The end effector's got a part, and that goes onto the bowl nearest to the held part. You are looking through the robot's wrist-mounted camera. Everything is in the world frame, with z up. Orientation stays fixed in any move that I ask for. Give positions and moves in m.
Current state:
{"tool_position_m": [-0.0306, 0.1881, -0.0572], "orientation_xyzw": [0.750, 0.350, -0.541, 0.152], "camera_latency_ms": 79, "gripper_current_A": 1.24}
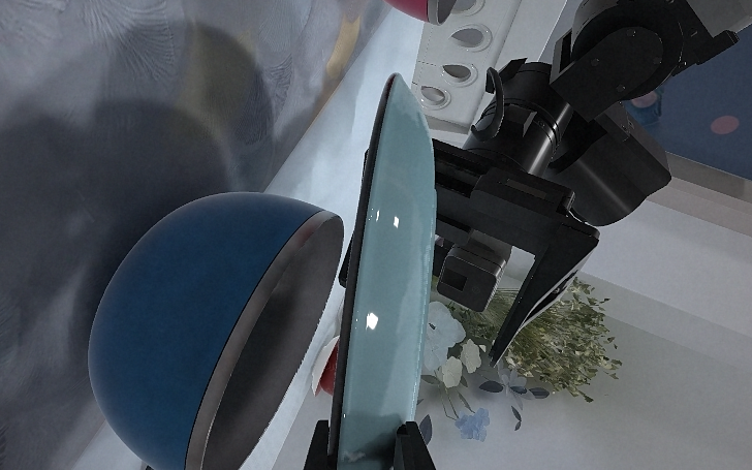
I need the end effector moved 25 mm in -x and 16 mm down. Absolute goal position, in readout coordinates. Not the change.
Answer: [-0.0556, 0.1881, -0.0732]
